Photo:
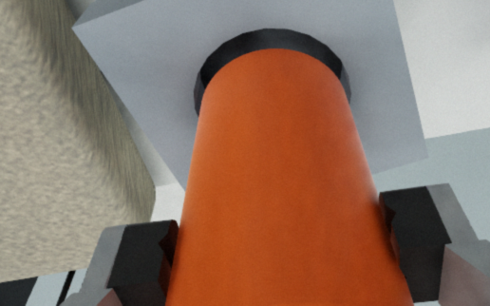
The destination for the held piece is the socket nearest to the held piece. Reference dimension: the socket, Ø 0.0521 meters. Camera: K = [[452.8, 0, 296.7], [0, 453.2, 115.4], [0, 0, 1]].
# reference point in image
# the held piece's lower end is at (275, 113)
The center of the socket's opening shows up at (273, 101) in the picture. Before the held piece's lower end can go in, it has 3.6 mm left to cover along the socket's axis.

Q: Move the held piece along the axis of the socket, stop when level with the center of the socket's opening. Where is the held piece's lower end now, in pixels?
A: (274, 107)
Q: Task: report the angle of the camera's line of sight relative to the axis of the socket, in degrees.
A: 33°
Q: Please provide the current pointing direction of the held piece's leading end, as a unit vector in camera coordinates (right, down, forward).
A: [-0.08, -0.56, 0.83]
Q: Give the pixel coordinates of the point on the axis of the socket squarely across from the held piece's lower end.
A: (273, 107)
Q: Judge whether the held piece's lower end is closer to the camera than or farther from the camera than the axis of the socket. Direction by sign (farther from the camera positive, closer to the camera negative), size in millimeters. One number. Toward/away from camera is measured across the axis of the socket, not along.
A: +2.7
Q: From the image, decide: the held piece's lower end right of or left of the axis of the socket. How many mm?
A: Right, 0.3 mm
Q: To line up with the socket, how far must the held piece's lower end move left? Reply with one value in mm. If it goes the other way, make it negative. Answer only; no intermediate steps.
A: +0.3
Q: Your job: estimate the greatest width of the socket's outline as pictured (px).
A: 157 px
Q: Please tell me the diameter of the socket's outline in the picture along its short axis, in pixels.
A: 132 px
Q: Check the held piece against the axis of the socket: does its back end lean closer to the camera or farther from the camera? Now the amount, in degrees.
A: Closer, 1°
